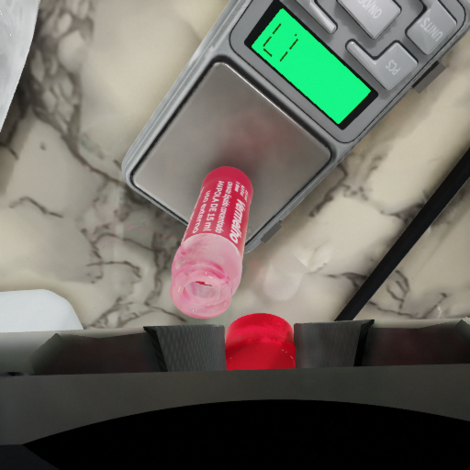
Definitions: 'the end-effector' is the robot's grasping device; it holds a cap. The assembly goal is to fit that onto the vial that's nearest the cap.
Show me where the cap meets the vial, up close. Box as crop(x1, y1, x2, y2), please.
crop(140, 190, 420, 470)
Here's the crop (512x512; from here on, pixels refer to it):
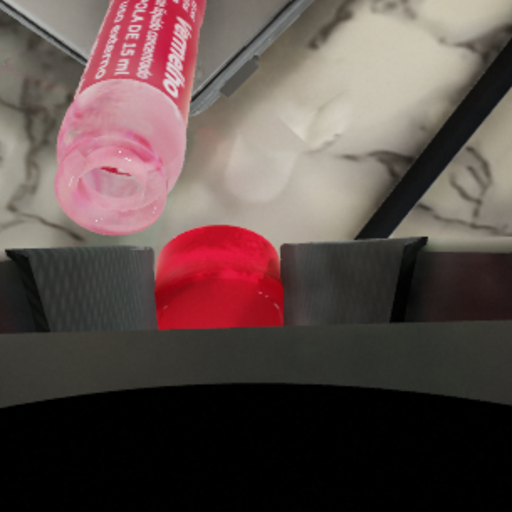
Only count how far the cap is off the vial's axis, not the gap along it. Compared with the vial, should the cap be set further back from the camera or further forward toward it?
Further forward
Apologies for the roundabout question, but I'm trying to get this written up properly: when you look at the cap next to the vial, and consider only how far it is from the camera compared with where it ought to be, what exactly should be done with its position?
Move it closer to the camera
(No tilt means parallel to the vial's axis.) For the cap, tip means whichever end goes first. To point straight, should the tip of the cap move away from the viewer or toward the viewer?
away
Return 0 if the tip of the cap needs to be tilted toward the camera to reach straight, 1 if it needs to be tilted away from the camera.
1
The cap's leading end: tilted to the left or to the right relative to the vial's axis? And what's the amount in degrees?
left, 5.9 degrees
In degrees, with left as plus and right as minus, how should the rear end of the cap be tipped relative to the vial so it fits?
+5.9°
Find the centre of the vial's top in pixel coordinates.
(109, 196)
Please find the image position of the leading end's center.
(217, 265)
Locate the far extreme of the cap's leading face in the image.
(208, 303)
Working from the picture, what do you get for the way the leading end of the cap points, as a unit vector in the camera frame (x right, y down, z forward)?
[0.01, -0.61, 0.79]
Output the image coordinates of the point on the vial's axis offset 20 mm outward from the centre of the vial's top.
(79, 310)
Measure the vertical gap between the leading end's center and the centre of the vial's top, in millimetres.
7.2 mm
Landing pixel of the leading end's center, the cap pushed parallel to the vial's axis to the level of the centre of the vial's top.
(220, 227)
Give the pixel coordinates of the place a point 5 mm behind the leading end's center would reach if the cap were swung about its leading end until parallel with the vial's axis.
(215, 294)
